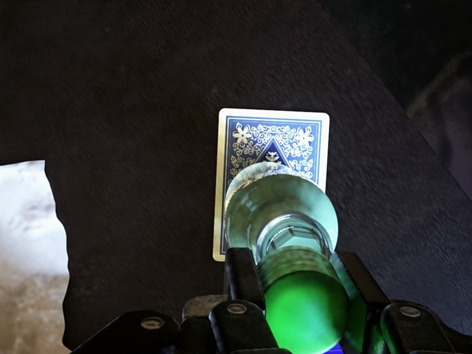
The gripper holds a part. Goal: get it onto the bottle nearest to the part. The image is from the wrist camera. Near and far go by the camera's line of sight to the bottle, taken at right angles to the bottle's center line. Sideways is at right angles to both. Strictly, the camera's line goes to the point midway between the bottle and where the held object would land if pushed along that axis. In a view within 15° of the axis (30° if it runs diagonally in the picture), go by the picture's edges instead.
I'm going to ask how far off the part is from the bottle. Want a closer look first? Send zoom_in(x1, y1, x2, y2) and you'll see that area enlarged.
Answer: zoom_in(210, 170, 370, 330)
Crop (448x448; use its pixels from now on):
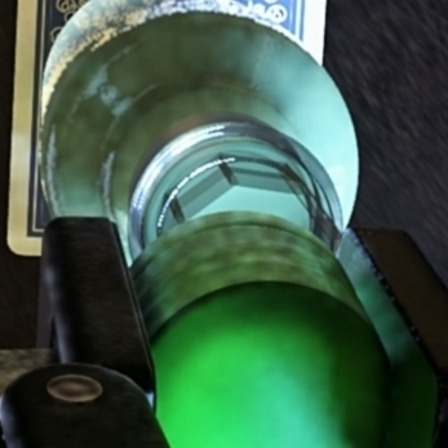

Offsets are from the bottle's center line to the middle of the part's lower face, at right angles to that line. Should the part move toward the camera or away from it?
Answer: toward

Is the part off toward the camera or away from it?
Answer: away

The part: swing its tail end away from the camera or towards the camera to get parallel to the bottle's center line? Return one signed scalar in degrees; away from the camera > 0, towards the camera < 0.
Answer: -10.1
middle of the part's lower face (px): (232, 326)
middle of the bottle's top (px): (254, 264)
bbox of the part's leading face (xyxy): [108, 209, 356, 438]
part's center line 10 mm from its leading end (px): (248, 370)
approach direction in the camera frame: [-0.01, -0.07, 1.00]
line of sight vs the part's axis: 26.5 degrees
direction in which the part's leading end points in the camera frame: [-0.05, -0.25, 0.97]
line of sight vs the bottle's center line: 14.7 degrees
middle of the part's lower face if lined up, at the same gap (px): (264, 282)
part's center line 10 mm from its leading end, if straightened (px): (244, 353)
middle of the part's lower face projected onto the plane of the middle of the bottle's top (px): (224, 305)
